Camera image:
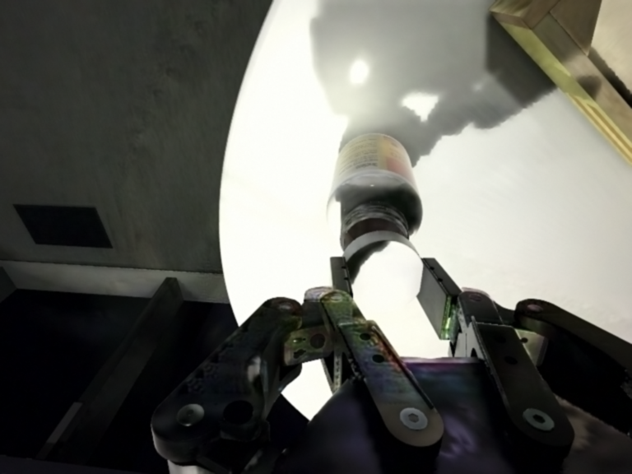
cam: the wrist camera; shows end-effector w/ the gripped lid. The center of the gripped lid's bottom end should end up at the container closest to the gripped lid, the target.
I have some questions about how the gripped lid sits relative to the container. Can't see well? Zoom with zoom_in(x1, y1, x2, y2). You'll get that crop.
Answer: zoom_in(300, 170, 440, 310)
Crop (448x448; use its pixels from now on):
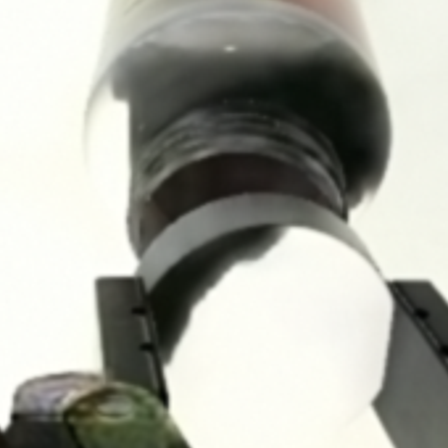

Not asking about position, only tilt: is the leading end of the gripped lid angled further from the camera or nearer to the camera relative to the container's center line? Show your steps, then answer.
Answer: Leading end at (252, 310)
10 mm back along its center line: (264, 341)
If it were straight, that would be at (254, 353)
The difference has a component of 10.4 px nearer to the camera
At about 4.97 px/mm, that's 10.4 / 4.97 = 2.1 mm
Its back end leans asin(2.1 / 10) = 12° that way, so its leading end points further from the camera
=> further

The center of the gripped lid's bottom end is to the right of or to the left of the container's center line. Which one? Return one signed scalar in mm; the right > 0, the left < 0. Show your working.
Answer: Leading end at (252, 310), container at (236, 234)
Gap along the axis ≈ 14.2 mm
Pushed straight on, it lands at (250, 255)
Its miss has a component of 13.2 px to the right
Scale that way ≈ 6.09 px/mm
Offset = 13.2 / 6.09 = 2.2 mm
=> 2.2

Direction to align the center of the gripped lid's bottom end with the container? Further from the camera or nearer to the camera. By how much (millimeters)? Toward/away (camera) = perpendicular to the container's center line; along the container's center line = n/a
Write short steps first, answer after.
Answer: Leading end at (252, 310), container at (236, 234)
Gap along the axis ≈ 14.2 mm
Pushed straight on, it lands at (250, 255)
Its miss has a component of 20.5 px further from the camera
Scale that way ≈ 4.78 px/mm
Offset = 20.5 / 4.78 = 4.3 mm
=> nearer, 4.3 mm

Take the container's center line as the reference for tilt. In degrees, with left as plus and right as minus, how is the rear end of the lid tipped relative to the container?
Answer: -9°

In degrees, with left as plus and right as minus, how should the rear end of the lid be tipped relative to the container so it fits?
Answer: +9°
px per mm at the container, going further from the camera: 4.8
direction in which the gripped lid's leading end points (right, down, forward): [-0.01, -0.39, 0.92]
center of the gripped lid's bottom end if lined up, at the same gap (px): (237, 289)
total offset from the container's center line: 4.8 mm
